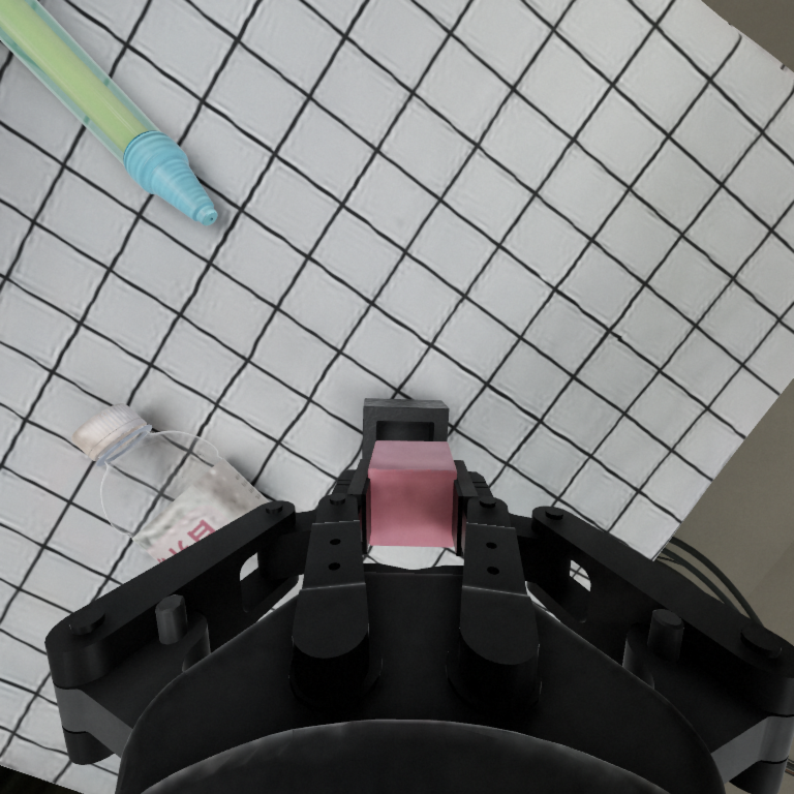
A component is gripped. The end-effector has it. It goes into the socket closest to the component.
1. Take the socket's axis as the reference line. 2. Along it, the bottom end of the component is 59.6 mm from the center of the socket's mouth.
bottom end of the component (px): (411, 473)
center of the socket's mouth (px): (404, 448)
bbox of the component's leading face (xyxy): [375, 439, 448, 505]
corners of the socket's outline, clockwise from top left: (376, 420), (434, 422), (431, 475), (374, 474)
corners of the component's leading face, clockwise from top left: (375, 439), (448, 441), (446, 505), (375, 504)
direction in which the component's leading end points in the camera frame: [0.03, -0.21, 0.98]
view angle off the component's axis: 24°
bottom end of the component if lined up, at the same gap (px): (414, 489)
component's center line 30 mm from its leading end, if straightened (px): (418, 503)
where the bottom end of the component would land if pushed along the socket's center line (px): (402, 436)
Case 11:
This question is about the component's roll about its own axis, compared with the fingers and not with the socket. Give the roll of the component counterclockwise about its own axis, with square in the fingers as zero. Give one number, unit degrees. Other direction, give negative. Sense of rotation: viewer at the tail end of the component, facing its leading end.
0
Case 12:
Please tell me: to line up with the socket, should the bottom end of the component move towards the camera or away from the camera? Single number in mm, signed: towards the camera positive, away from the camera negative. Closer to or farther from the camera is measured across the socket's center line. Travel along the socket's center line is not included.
-8
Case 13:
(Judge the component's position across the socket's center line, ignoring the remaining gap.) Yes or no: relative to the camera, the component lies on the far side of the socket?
No
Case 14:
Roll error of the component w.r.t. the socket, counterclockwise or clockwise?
counterclockwise
